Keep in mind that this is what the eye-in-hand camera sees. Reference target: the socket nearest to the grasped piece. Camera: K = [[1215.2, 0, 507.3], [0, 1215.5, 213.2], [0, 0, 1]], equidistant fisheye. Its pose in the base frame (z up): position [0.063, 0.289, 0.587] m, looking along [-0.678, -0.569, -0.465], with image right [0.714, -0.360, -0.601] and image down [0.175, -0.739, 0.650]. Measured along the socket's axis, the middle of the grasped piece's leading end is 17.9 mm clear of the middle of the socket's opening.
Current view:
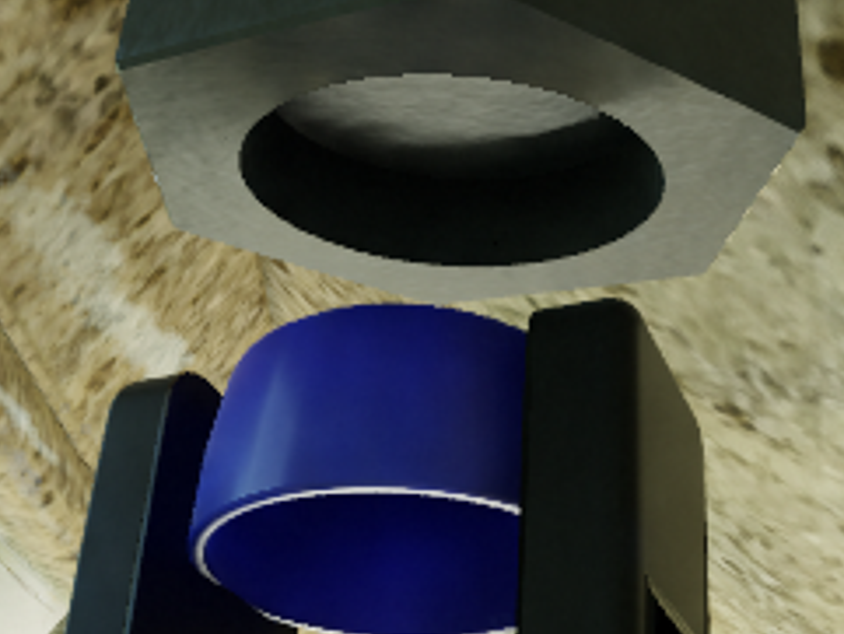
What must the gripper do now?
Swing the grasped piece's back end 13.9° away from the camera, pivoting on its leading end. Then push it straight in.
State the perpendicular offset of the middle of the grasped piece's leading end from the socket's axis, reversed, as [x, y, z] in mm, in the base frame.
[1.5, -0.6, -1.1]
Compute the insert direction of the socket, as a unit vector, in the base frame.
[-0.40, 0.42, -0.81]
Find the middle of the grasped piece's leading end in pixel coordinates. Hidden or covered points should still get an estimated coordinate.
(409, 394)
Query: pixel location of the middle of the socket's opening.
(450, 185)
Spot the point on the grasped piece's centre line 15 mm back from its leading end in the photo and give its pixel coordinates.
(396, 575)
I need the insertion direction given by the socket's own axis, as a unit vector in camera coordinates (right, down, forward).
[0.05, -0.91, 0.41]
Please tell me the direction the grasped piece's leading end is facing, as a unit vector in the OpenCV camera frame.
[0.02, -0.79, 0.62]
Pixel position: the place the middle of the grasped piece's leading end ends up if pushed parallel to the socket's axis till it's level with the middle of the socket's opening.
(426, 185)
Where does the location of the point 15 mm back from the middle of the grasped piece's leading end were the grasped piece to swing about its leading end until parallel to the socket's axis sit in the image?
(395, 587)
